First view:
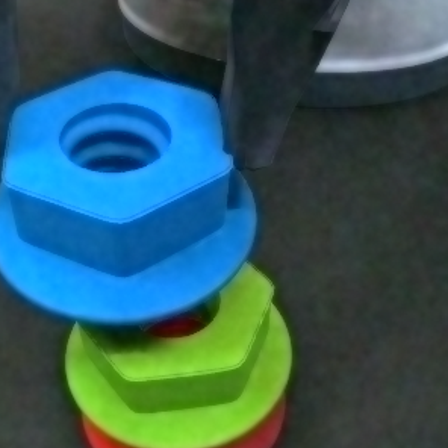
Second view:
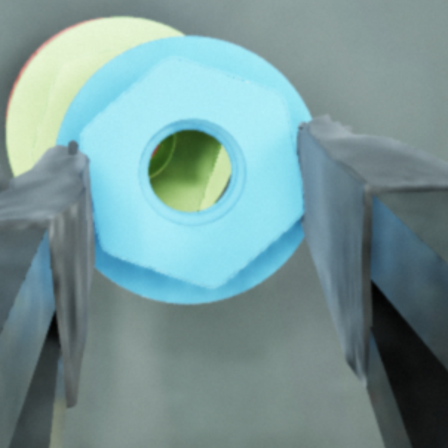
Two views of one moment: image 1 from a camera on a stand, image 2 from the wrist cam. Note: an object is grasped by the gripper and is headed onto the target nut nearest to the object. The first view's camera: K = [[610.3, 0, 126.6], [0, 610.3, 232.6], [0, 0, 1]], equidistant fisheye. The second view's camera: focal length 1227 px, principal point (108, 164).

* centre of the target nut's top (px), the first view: (173, 298)
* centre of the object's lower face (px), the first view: (120, 216)
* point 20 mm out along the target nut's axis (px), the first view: (162, 183)
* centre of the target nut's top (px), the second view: (130, 137)
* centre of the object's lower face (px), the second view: (186, 170)
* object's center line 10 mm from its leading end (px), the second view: (191, 171)
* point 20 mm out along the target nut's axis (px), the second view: (143, 145)
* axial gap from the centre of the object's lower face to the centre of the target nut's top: 12 mm
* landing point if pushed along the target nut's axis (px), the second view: (176, 164)
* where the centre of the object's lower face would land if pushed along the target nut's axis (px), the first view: (130, 277)
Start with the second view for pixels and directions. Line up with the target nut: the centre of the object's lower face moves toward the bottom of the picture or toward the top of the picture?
up
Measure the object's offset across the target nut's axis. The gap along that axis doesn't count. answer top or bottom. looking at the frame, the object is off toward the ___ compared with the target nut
bottom
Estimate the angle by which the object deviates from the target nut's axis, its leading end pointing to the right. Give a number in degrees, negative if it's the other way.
5
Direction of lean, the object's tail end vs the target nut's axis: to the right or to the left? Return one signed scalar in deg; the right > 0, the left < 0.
-5
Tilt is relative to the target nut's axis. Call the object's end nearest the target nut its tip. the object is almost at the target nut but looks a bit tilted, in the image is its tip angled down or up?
its tip is angled down.
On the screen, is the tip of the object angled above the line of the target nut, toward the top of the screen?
No
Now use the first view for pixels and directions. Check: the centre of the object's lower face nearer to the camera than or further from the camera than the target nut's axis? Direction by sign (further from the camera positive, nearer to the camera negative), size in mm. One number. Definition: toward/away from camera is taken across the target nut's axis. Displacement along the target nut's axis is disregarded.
5
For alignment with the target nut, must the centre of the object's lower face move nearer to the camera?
yes
